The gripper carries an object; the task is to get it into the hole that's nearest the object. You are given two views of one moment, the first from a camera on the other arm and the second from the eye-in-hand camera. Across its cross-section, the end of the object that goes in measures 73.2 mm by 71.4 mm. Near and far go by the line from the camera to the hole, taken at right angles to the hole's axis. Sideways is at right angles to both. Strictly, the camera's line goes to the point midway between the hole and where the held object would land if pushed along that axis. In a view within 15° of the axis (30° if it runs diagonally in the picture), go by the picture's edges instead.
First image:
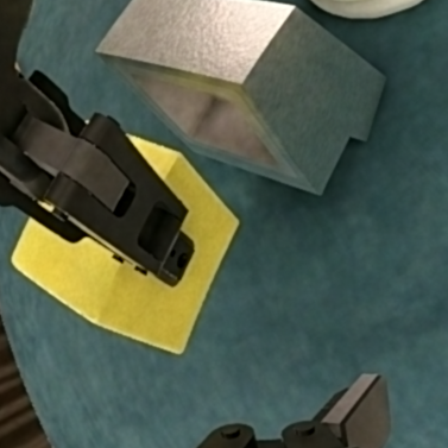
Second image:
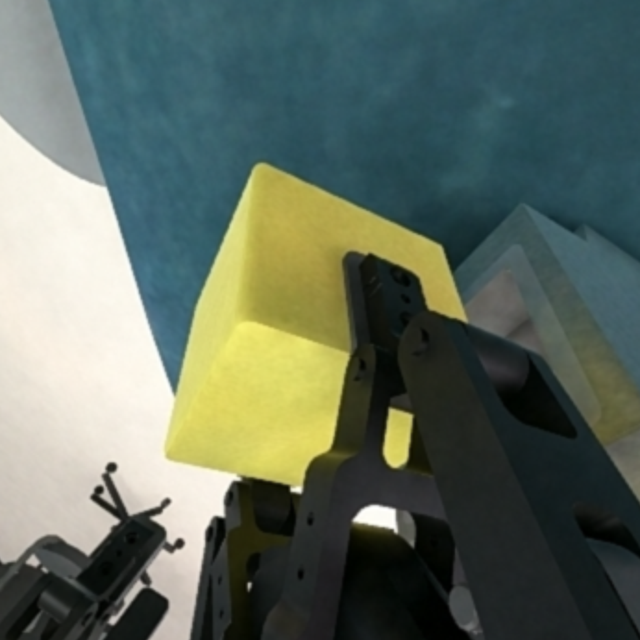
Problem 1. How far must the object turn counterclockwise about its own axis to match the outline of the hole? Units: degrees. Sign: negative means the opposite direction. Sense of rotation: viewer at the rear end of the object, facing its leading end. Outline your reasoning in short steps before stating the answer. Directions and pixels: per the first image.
Across its leading end, its midline runs from (121, 153) to (216, 191)
Matched to the hole, that would run from (121, 153) to (215, 191)
So it's rolled about 1° clockwise
Answer: 1
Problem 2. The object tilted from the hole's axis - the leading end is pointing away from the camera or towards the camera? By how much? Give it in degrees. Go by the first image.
Away, 4 degrees
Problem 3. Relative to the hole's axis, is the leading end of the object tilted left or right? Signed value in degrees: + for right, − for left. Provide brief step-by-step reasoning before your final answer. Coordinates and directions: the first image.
Leading end at (163, 171)
50 mm back along its center line: (114, 266)
If it were straight, that would be at (120, 269)
The difference has a component of 6.7 px left
At about 1.99 px/mm, that's 6.7 / 1.99 = 3.4 mm
Its rear end leans asin(3.4 / 50) = 4° that way, so its leading end points right
Answer: 4
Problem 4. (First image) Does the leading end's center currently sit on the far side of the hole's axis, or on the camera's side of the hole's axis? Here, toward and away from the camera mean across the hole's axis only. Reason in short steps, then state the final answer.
The first image: leading end at (163, 171), hole at (206, 122)
The second image: leading end at (398, 372), hole at (461, 381)
Let g be the gap along the axis, d the offset away from the first image's camera, and s the offset to the right in the first image
s ≈ -7.9 mm
In the first image it looks 29.8 mm out along the axis: 0.97 g + 0.26 d = 29.8
In the second image it looks 6.3 mm across the axis (down is positive): -0.99 d + 0.15 s = 6.3
Solving: g = 32.7 mm, d = -7.6 mm
Answer: Camera's side
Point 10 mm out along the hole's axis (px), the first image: (197, 139)
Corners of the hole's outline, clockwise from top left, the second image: (398, 367), (507, 265), (573, 407), (414, 500)
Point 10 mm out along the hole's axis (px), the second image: (442, 373)
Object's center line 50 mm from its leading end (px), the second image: (276, 329)
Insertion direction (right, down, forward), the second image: [0.89, 0.38, 0.27]
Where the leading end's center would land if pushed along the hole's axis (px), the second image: (467, 402)
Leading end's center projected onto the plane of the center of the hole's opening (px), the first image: (196, 111)
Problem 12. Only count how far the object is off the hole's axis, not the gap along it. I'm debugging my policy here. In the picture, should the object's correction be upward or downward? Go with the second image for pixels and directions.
Upward
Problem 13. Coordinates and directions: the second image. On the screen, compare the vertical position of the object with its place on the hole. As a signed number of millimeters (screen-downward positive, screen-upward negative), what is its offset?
+6.5 mm
